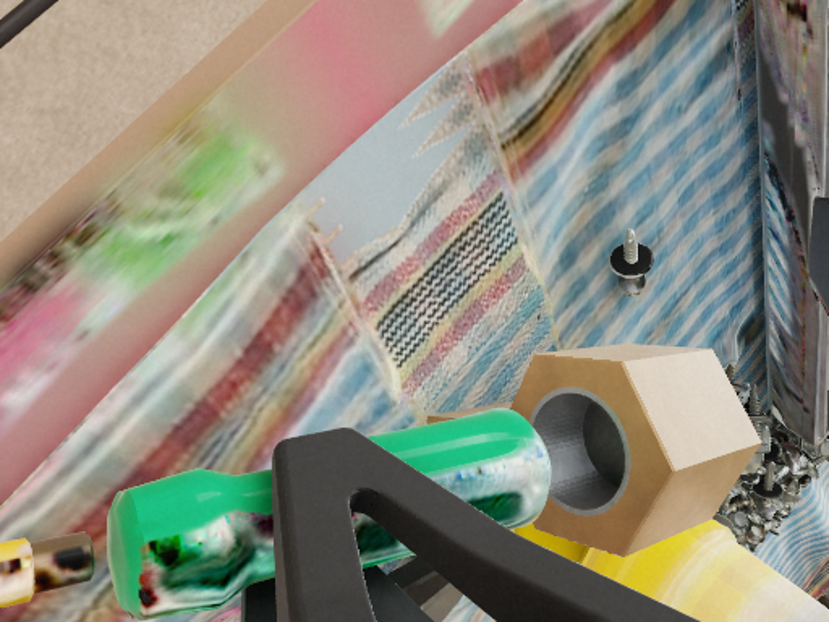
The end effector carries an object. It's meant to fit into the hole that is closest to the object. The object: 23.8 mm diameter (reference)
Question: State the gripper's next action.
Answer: Swing the object's back end 5 degrees nearer to the camera, pivoting on its leading end. Move the object 0.76 cm further from the camera. Then guide it straight in.
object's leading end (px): (525, 462)
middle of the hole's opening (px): (575, 451)
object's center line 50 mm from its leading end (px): (306, 511)
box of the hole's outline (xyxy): [530, 393, 625, 509]
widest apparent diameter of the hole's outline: 119 px
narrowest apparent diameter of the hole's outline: 90 px
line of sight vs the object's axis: 48 degrees
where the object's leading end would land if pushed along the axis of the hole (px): (600, 443)
